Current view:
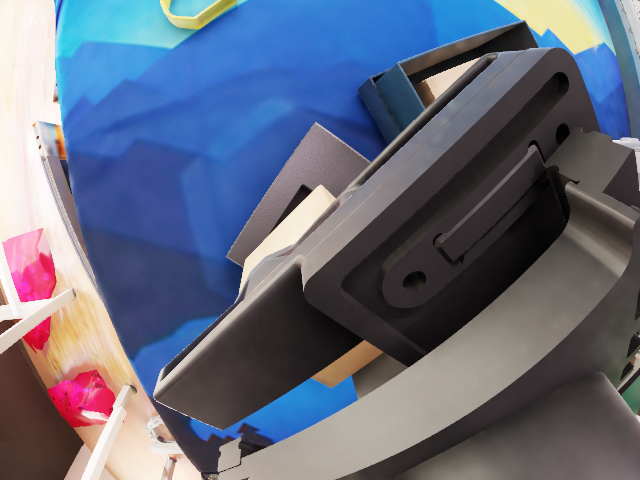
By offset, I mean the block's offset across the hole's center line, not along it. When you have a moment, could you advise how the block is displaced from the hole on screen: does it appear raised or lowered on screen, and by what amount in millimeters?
Raised, 3.2 mm
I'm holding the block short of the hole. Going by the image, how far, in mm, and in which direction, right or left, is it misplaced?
3.3 mm, left
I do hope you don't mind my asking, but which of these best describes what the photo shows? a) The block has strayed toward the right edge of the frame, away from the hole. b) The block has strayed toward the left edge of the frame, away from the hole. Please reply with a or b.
b
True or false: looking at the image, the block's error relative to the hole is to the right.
False
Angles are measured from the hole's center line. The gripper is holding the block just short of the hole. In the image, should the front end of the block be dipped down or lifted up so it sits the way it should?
down
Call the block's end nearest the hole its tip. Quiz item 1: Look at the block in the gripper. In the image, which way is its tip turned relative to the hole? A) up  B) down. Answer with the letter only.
A
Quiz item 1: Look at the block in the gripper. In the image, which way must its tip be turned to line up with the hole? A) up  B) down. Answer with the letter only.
B
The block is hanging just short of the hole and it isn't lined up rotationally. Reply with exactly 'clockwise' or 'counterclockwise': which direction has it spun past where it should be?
clockwise
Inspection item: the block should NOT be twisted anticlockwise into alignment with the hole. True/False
False
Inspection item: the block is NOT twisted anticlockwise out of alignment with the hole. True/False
True
